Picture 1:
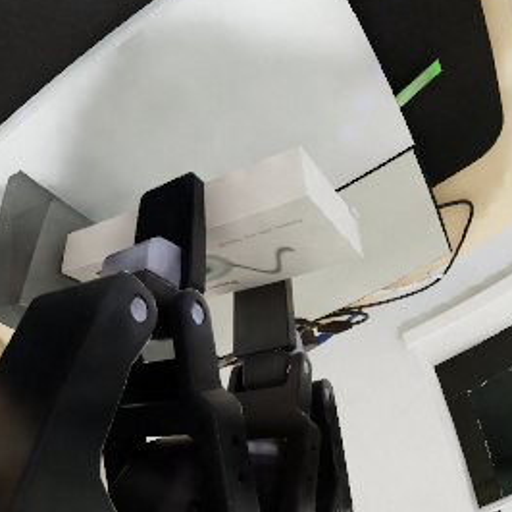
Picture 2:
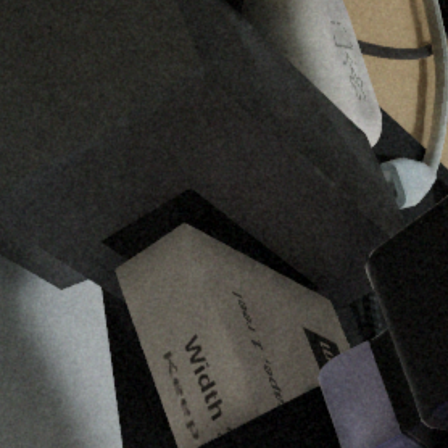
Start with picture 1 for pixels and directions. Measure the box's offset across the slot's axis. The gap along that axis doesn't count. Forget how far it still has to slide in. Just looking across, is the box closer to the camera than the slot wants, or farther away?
closer
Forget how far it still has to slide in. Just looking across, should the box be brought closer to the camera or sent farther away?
farther away
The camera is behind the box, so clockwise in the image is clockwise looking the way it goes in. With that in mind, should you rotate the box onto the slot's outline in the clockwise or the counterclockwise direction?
Rotate it in the clockwise direction.
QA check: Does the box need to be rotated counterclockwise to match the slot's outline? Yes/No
No
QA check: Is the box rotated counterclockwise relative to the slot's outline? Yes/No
Yes
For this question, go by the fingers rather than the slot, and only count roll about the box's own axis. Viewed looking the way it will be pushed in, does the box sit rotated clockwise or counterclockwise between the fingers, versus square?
counterclockwise
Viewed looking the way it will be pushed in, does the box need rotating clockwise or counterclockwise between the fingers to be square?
clockwise
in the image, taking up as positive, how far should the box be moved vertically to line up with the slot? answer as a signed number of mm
-1.9 mm
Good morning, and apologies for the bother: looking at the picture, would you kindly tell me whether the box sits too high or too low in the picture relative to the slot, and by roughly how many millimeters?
Too high, by 1.9 mm
